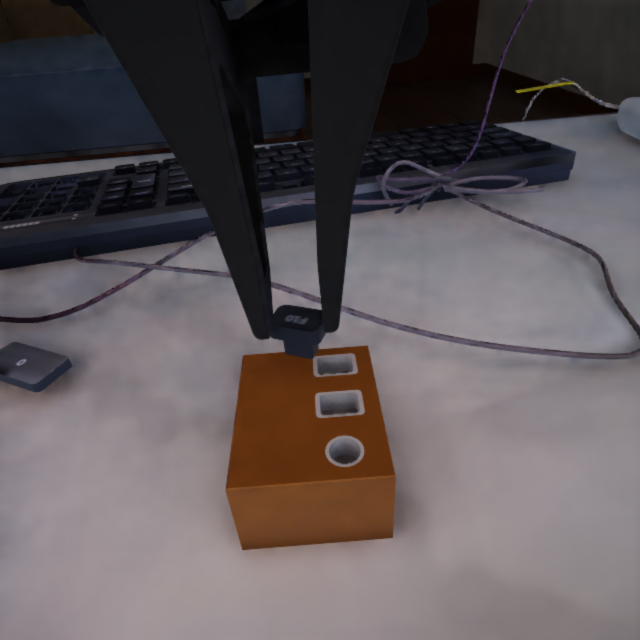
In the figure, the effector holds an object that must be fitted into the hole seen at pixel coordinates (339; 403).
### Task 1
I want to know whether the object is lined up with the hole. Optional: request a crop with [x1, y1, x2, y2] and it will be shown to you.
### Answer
[220, 260, 420, 460]
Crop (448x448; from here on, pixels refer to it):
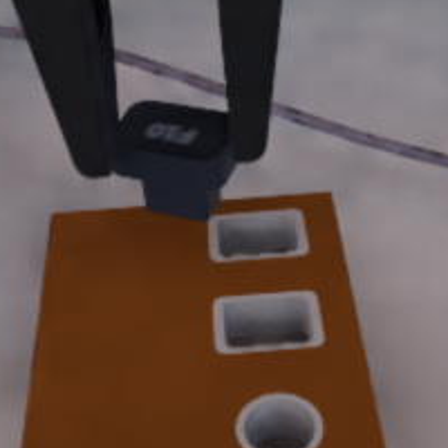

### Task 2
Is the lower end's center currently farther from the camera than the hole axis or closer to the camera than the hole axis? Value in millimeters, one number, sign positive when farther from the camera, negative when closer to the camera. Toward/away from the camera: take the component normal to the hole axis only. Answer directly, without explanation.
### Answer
1

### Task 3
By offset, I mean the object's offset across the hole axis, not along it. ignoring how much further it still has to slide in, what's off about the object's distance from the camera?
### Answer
it's too far

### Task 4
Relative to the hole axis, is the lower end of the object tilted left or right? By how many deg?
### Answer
1° right

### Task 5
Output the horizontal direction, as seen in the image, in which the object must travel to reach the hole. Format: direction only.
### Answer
right

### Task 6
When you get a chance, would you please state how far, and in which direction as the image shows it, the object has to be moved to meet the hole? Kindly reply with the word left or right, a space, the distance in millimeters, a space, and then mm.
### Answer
right 10 mm

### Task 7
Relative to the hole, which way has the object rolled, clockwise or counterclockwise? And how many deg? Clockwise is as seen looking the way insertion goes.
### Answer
24° clockwise

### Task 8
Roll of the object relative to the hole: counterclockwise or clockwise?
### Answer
Clockwise

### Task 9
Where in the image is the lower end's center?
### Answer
(183, 202)

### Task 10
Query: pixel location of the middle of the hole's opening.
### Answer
(267, 321)

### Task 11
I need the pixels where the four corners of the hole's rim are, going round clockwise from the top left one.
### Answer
(222, 302), (306, 295), (314, 341), (225, 348)

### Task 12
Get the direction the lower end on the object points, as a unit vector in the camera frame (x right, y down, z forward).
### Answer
[0.08, 0.80, 0.60]

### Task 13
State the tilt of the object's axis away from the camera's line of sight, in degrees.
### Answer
50

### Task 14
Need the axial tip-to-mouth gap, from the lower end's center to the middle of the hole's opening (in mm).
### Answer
20

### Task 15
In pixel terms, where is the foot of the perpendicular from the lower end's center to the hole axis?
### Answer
(261, 204)

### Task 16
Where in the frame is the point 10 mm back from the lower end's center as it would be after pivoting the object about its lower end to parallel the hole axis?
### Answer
(177, 137)

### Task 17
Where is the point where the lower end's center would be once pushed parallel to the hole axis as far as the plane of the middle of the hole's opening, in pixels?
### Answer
(196, 319)
